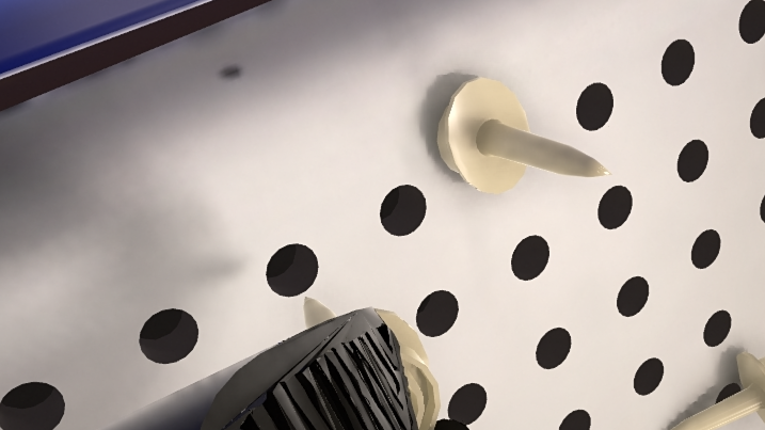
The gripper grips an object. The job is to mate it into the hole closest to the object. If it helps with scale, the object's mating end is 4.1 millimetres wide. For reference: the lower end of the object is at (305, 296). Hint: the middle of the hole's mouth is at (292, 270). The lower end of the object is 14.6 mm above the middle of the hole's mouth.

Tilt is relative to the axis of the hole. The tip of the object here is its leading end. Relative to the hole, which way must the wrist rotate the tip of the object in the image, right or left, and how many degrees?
Left, 9 degrees
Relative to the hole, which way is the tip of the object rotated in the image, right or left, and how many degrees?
Right, 9 degrees
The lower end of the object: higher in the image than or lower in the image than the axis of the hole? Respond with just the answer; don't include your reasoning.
Higher
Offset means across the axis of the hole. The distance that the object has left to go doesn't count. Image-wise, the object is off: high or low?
High
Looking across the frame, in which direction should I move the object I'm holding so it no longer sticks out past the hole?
To the right.
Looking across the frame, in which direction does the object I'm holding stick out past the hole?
To the left.
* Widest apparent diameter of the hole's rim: 57 px
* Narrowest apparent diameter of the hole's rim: 49 px
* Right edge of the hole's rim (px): (318, 265)
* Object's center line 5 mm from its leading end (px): (312, 308)
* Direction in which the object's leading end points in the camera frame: [-0.32, -0.31, 0.90]
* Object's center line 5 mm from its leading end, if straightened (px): (317, 307)
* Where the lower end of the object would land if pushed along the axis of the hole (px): (273, 269)
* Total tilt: 9 degrees
